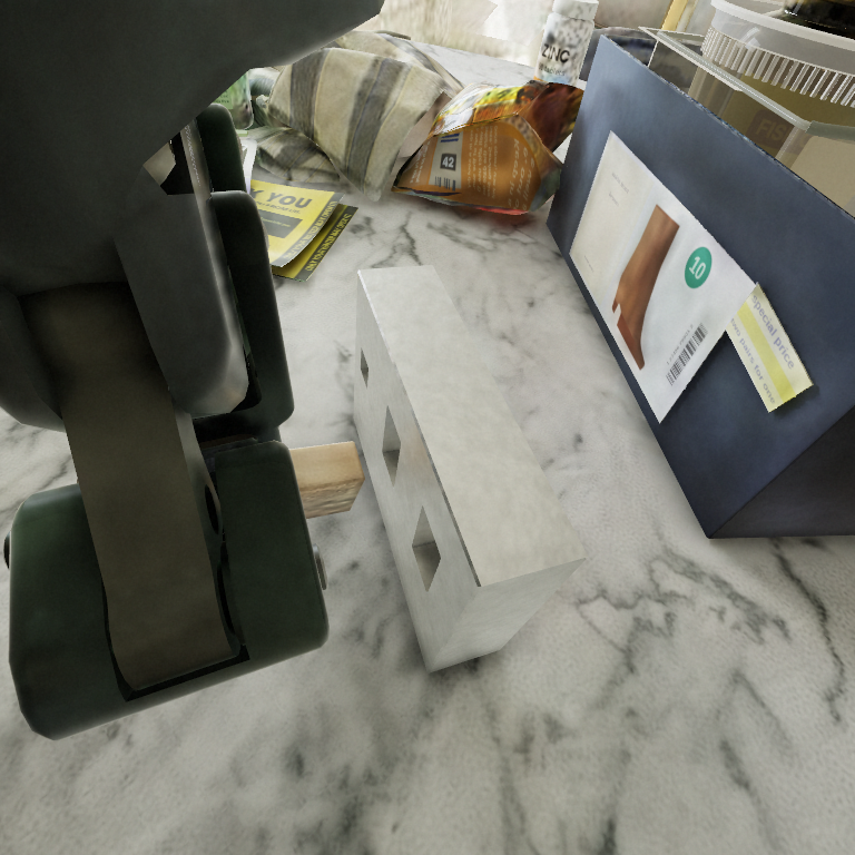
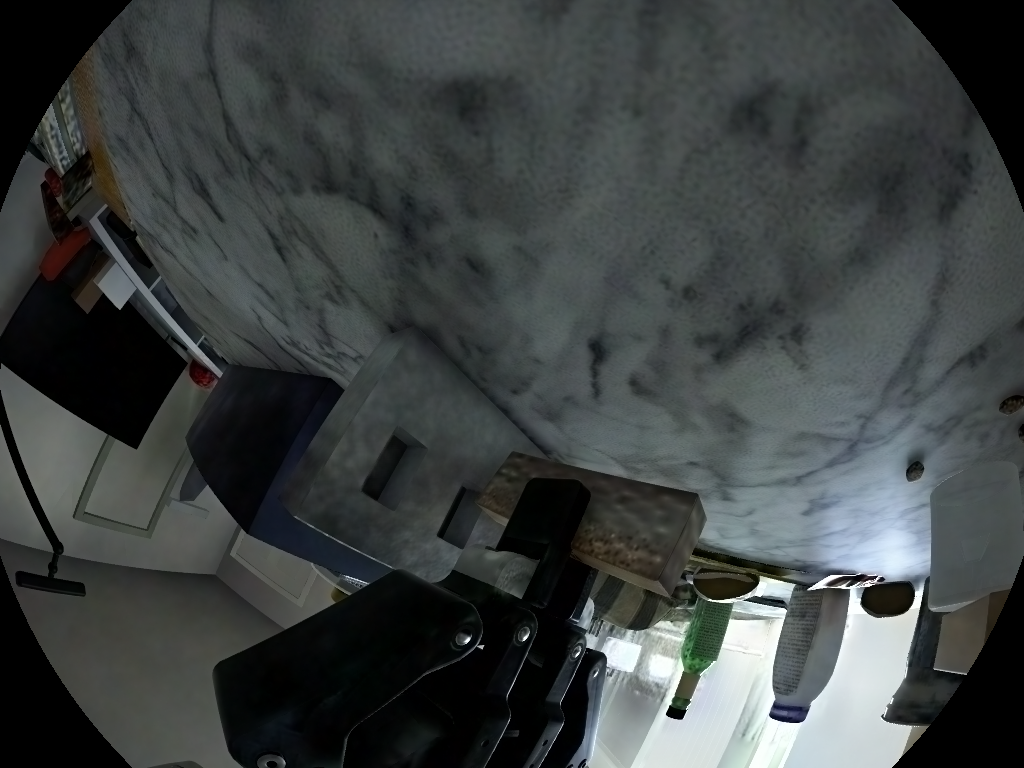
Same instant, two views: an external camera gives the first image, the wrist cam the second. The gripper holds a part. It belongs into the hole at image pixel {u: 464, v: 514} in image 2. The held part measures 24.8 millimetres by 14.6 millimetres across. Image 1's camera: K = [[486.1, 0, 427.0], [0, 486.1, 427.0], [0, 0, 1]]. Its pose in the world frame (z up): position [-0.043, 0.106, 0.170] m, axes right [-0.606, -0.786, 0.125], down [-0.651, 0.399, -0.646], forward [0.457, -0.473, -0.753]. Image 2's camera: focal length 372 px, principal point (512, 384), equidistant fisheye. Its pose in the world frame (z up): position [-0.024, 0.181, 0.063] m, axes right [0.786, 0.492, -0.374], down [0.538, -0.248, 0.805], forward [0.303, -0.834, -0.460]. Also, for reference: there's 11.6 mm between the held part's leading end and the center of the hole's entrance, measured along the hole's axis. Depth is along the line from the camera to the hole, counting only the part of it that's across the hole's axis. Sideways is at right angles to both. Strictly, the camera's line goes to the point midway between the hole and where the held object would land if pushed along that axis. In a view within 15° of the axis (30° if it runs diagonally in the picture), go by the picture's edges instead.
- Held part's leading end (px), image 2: (503, 486)

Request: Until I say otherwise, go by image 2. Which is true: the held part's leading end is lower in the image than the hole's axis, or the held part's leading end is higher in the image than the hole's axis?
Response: Higher
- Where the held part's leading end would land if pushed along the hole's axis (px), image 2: (483, 482)
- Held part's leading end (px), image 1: (352, 477)
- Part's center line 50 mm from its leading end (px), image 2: (609, 523)
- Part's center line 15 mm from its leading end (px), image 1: (308, 484)
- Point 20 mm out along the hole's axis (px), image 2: (500, 525)
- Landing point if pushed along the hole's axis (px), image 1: (385, 470)

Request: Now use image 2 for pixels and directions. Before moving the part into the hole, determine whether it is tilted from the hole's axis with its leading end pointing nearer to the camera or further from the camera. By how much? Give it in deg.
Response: Further, 5.6°

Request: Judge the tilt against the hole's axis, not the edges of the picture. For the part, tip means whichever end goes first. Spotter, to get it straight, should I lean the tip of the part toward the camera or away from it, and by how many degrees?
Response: Toward the camera, 5.6°

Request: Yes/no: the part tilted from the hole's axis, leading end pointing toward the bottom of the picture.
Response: No

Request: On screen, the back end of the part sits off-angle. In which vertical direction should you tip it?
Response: Up
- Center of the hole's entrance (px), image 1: (390, 447)
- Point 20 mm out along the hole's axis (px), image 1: (327, 459)

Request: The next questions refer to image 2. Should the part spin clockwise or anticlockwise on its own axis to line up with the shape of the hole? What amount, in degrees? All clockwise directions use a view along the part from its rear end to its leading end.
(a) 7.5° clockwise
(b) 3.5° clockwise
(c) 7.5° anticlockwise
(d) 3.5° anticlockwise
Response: c

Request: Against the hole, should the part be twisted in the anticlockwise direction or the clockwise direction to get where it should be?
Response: anticlockwise
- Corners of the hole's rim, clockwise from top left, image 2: (465, 476), (489, 494), (463, 550), (435, 535)

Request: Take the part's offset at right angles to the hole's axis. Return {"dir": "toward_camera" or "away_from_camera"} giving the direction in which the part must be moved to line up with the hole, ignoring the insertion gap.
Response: {"dir": "toward_camera"}

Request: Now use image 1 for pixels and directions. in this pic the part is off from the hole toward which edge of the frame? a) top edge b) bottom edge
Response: b

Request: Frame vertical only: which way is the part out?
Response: Toward the bottom
